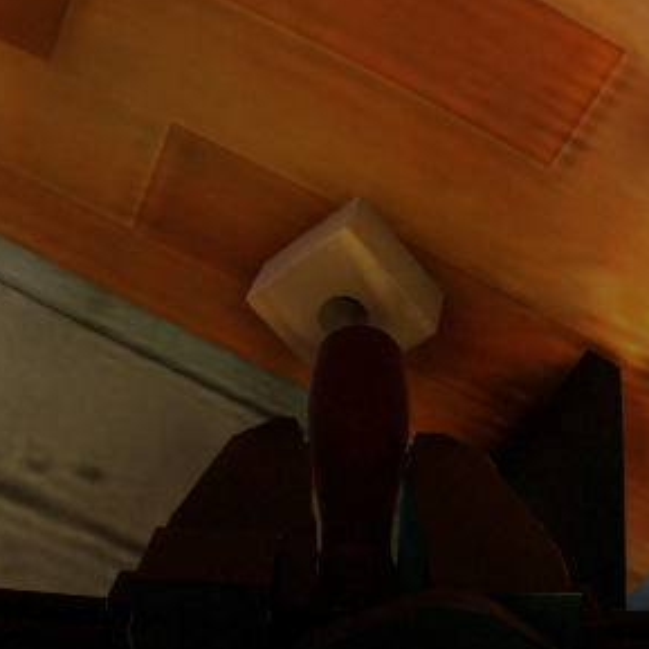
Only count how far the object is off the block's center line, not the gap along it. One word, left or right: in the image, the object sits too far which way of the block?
right

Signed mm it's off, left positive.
-6.7 mm

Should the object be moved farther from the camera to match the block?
Yes

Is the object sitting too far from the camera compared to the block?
No

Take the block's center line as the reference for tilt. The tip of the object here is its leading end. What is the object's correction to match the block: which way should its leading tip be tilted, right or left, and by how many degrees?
Right, 9 degrees

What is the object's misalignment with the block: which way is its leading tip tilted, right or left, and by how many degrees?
Left, 9 degrees
